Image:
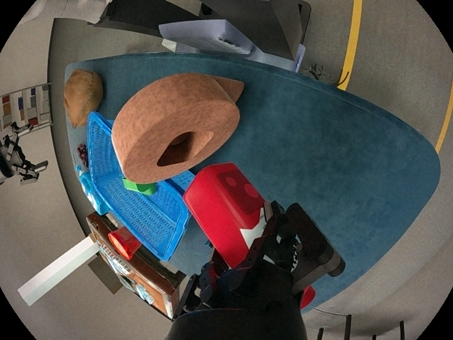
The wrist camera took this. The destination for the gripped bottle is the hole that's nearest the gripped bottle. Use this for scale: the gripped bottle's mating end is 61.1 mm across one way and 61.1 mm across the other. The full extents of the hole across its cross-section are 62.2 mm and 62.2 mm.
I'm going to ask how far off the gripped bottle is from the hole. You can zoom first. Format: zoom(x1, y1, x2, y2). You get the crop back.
zoom(70, 80, 330, 340)
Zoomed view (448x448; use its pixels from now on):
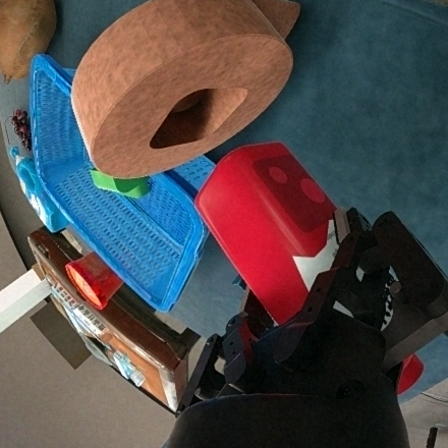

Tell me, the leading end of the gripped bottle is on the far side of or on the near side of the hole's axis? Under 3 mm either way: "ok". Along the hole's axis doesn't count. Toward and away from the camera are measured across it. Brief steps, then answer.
Leading end at [237, 172], hole at [199, 119]
Gap along the axis ≈ 41.4 mm
Pushed straight in, it lands at [208, 122]
Its miss has a component of 7.8 px to the far side
Scale that way ≈ 0.56 px/mm
Offset = 7.8 / 0.56 = 13.9 mm
=> Far side

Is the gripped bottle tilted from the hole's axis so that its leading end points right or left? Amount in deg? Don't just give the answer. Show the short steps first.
Leading end at [237, 172]
50 mm back along its center line: [282, 231]
If it were straight, that would be at [277, 235]
The difference has a component of 5.9 px right
At about 1.56 px/mm, that's 5.9 / 1.56 = 3.8 mm
Its rear end leans asin(3.8 / 50) = 4° that way, so its leading end points left
=> 4 deg left

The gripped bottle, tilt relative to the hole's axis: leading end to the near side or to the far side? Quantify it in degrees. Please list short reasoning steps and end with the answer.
If it were straight, the gripped bottle would be seen about 79° from end-on
It's seen about 68° from end-on
Its rear end leans 79 - 68 = 11° to the near side, so its leading end points to the far side
=> 11 deg to the far side

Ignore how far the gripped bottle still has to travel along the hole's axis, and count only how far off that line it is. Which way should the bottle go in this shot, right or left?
It should go left.

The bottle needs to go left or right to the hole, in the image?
Left

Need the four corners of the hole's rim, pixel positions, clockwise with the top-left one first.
[185, 89], [255, 87], [207, 139], [142, 152]

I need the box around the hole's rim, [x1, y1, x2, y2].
[142, 87, 255, 152]

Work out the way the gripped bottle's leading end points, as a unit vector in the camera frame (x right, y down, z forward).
[-0.59, -0.73, 0.35]

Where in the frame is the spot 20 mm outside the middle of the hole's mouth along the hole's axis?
[213, 143]
